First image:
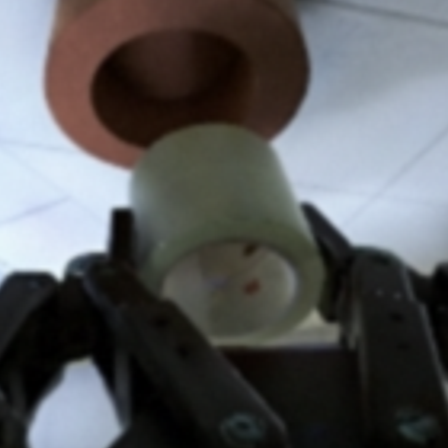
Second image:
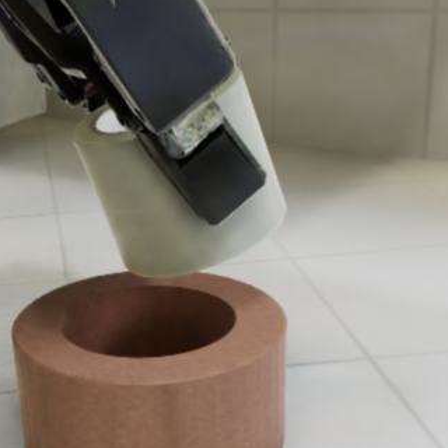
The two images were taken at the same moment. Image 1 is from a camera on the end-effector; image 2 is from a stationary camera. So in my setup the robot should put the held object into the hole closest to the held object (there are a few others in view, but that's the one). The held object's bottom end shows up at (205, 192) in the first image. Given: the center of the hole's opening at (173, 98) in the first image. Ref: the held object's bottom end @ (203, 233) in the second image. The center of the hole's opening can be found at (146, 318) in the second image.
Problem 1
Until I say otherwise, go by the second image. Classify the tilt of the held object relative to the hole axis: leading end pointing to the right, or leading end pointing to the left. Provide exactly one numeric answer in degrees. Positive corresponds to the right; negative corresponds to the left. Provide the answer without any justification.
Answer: +17
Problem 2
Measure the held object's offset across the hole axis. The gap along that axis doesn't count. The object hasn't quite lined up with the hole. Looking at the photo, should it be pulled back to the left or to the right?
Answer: It should be pulled back to the left.
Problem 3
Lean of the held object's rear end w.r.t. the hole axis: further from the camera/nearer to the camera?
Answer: nearer
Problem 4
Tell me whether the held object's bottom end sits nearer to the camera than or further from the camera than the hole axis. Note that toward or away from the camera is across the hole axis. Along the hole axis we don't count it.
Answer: further
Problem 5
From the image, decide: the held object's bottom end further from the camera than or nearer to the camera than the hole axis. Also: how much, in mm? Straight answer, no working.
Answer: further, 20.6 mm
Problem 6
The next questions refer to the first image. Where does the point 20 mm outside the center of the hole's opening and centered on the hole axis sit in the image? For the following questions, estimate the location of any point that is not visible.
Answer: (174, 142)
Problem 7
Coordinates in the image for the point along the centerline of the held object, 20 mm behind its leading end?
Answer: (213, 228)
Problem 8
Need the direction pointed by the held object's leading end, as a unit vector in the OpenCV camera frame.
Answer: [0.01, -0.62, 0.79]
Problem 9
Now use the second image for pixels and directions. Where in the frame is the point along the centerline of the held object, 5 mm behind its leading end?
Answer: (198, 220)
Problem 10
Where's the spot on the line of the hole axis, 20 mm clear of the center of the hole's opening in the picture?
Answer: (143, 261)
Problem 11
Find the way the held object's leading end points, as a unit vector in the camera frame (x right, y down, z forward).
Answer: [0.39, 0.83, 0.39]
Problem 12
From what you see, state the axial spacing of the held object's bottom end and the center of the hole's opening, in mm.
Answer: 21.3 mm
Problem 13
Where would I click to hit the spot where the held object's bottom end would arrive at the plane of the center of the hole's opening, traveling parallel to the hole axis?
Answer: (204, 292)
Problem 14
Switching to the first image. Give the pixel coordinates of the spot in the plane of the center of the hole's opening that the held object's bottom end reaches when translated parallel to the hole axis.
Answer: (201, 146)
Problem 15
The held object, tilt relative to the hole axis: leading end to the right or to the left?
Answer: left
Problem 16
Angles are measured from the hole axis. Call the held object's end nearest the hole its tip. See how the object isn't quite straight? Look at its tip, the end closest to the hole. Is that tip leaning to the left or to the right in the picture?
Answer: Left
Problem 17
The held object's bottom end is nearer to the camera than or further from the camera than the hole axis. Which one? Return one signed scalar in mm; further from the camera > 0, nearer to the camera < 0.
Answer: +26.8
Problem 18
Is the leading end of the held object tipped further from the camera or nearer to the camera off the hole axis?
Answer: further
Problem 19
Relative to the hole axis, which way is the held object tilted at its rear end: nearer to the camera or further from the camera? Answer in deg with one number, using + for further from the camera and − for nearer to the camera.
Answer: -17
